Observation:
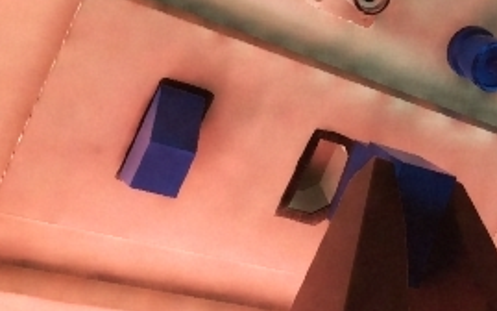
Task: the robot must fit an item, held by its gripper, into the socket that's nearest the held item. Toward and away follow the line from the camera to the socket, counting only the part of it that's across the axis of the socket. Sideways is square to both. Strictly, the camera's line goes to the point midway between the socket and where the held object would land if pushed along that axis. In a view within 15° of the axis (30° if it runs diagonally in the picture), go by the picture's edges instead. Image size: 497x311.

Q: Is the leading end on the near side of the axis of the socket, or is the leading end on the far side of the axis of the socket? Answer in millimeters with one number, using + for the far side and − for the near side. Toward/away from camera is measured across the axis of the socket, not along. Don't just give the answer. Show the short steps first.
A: Leading end at (358, 183), socket at (322, 178)
Gap along the axis ≈ 15.3 mm
Pushed straight in, it lands at (340, 153)
Its miss has a component of 13.0 px to the near side
Scale that way ≈ 3.67 px/mm
Offset = 13.0 / 3.67 = 3.5 mm
Answer: -3.5
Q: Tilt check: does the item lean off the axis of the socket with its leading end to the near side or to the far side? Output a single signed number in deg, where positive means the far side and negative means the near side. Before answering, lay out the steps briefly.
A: Leading end at (358, 183)
20 mm back along its center line: (395, 213)
If it were straight, that would be at (387, 232)
The difference has a component of 10.6 px to the near side
At about 4.38 px/mm, that's 10.6 / 4.38 = 2.4 mm
Its back end leans asin(2.4 / 20) = 7° that way, so its leading end points to the far side
Answer: 7
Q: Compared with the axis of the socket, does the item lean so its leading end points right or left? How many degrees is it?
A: left, 9 degrees
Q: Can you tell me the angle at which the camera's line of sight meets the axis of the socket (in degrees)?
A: 30 degrees
